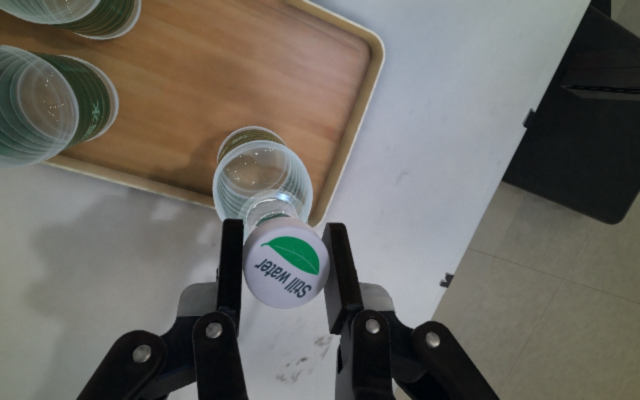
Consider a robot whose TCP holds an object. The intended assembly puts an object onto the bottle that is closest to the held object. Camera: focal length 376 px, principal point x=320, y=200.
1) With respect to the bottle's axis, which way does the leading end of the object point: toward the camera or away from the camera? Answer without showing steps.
away

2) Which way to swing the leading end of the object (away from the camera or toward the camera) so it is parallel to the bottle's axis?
toward

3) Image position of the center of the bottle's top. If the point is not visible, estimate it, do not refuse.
x=276, y=236

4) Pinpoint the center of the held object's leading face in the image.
x=283, y=256

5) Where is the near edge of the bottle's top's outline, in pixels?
x=269, y=210

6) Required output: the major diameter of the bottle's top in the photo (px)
56 px

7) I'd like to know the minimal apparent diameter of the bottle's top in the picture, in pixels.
51 px

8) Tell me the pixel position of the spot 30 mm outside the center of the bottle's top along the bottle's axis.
x=286, y=266

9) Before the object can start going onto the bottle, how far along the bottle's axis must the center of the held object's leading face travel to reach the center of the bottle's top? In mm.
21.8 mm

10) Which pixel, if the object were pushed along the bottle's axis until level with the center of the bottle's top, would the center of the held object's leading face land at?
x=276, y=235

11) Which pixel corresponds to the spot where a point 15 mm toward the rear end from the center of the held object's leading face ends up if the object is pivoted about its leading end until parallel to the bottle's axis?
x=288, y=274

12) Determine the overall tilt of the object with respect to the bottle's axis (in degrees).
10°
